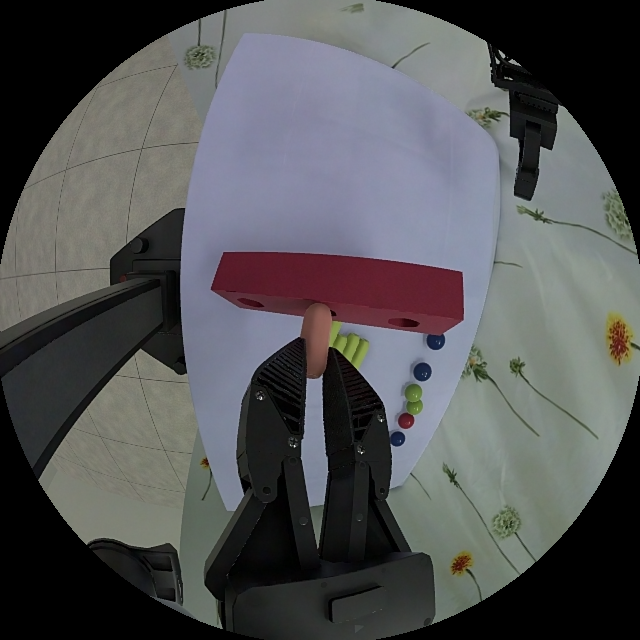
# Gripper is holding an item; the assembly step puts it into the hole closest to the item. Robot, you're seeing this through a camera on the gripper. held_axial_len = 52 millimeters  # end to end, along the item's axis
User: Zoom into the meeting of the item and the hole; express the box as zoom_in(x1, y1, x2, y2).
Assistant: zoom_in(250, 270, 370, 390)
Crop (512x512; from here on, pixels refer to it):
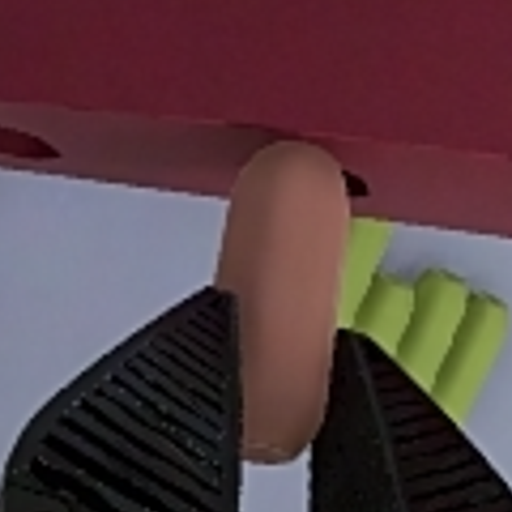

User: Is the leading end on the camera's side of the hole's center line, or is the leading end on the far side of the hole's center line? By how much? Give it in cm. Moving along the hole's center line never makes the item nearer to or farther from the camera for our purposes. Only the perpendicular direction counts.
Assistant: Can't tell exactly from this view: somewhere between 2.90 cm to the camera's side and 1.50 cm to the camera's side. A closer look or another angle would help.

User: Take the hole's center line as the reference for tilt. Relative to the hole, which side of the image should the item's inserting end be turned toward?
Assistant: Right

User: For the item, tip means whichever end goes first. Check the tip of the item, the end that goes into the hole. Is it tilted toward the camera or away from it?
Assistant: Away from it
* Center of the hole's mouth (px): (303, 178)
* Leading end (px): (298, 161)
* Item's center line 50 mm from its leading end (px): (253, 438)
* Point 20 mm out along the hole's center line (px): (283, 280)
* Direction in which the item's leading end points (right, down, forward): [0.13, -0.85, 0.50]
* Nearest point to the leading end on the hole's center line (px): (301, 187)
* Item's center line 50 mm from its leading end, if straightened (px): (241, 448)
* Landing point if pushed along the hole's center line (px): (300, 151)
